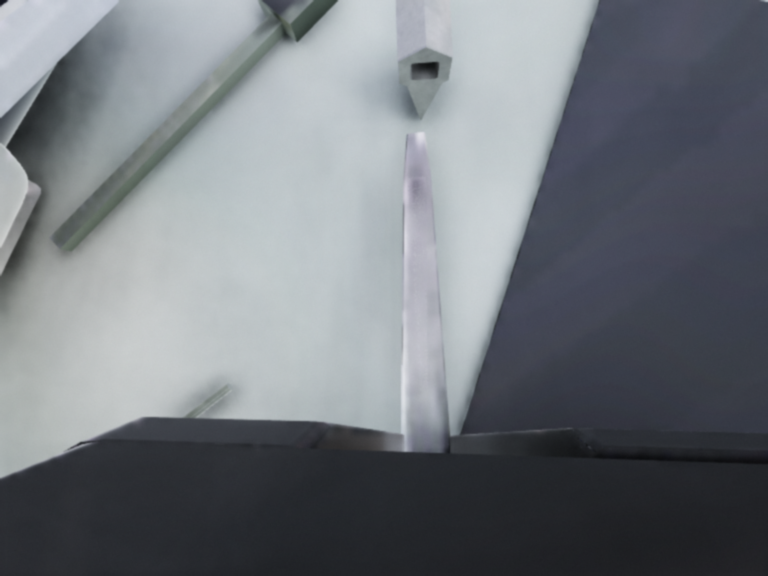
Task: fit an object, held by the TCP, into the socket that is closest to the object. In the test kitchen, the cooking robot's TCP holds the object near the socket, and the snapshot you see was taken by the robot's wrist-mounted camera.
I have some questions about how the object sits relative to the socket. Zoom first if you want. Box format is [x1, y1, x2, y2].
[330, 30, 540, 240]
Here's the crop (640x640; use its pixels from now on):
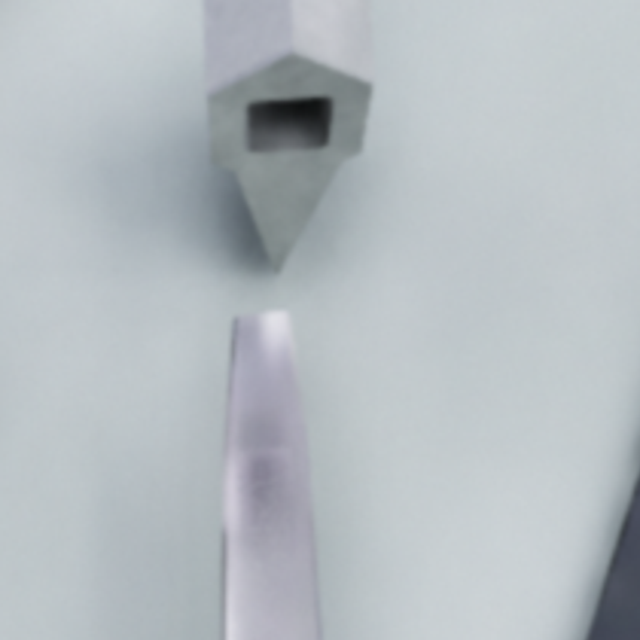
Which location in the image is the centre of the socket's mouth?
(287, 125)
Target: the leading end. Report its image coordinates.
(262, 327)
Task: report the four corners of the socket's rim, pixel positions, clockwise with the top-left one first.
(245, 102), (334, 96), (327, 147), (244, 153)
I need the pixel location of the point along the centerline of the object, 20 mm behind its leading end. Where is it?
(267, 501)
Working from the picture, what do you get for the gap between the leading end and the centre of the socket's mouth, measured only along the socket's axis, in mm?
22.8
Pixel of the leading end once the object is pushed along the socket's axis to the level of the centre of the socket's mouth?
(254, 129)
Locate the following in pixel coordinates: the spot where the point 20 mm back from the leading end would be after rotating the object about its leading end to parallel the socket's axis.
(269, 508)
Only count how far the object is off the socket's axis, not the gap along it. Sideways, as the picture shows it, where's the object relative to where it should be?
Too far left
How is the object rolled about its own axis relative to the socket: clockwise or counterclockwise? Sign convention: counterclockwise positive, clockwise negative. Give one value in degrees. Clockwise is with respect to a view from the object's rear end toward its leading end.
4
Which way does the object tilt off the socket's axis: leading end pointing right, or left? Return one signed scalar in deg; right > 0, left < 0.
0
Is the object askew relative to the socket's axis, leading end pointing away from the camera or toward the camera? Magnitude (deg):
5° away
